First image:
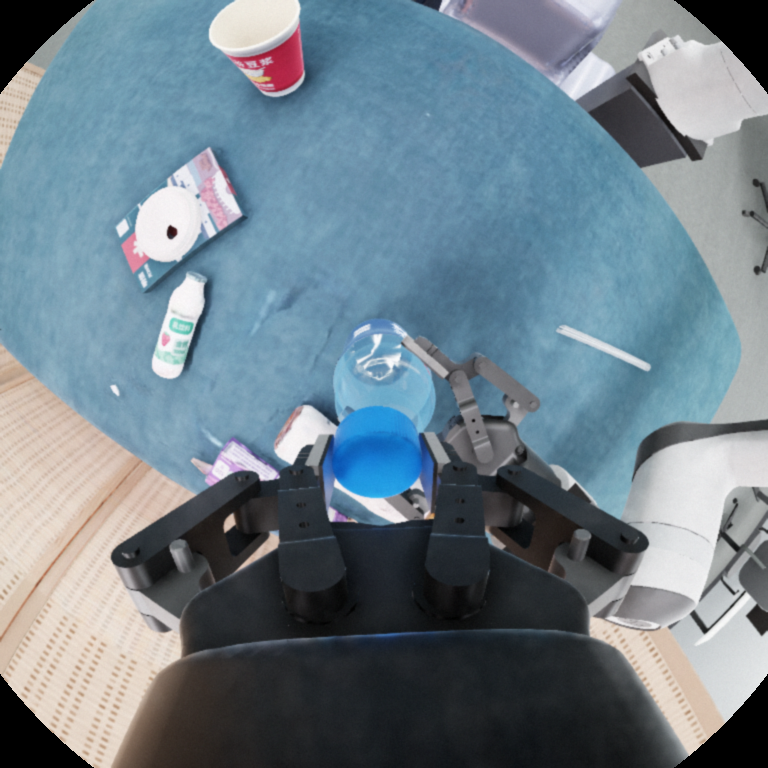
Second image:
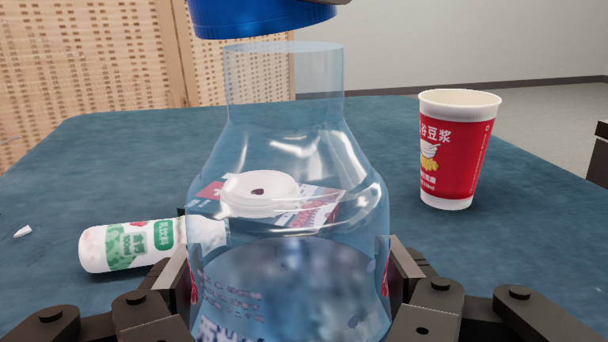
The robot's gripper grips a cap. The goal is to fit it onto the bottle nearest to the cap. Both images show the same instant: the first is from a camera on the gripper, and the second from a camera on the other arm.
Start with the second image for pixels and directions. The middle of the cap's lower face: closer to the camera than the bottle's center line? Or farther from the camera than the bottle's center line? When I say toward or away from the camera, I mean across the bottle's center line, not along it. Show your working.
The second image: leading end at (266, 23), bottle at (283, 45)
The first image: leading end at (376, 441), bottle at (390, 435)
Let g be the gap along the axis, d the offset away from the second image's camera, and s the offset to the right in the second image
s ≈ -4.5 mm
In the second image it looks 6.2 mm out along the axis: 0.99 g + 0.1 d = 6.2
In the first image it looks 1.7 mm out along the axis: 0.47 g - 0.65 d - 0.6 s = 1.7
Solving: g = 5.7 mm, d = 5.7 mm
Answer: Farther
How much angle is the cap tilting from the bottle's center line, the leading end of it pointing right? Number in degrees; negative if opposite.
7
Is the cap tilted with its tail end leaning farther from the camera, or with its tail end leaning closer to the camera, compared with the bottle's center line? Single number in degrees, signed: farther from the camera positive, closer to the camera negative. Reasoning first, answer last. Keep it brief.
If it were straight, the cap would be seen about 87° from end-on
It's seen about 82° from end-on
Its tail end leans 87 - 82 = 5° closer to the camera, so its leading end points farther from the camera
Answer: -5
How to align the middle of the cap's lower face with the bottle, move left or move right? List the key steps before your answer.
Leading end at (266, 23), bottle at (283, 45)
Gap along the axis ≈ 5.6 mm
Pushed straight on, it lands at (267, 43)
Its miss has a component of 15.8 px left
Scale that way ≈ 3.52 px/mm
Offset = 15.8 / 3.52 = 4.5 mm
Answer: Right
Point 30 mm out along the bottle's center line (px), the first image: (395, 468)
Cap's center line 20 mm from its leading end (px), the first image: (377, 469)
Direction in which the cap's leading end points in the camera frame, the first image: [-0.04, -0.47, 0.88]
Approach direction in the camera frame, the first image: [-0.05, -0.33, 0.94]
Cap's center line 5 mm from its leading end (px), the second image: (263, 4)
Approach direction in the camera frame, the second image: [0.02, 0.92, 0.39]
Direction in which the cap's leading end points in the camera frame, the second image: [0.14, 0.87, 0.46]
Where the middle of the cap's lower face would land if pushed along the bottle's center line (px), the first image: (376, 435)
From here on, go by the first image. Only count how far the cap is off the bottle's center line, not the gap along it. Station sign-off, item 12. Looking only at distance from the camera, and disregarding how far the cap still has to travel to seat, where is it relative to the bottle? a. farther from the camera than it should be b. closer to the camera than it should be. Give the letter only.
b
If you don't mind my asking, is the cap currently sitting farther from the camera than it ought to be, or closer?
closer
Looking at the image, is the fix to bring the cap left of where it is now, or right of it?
The fix is to bring it right.
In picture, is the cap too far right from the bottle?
No
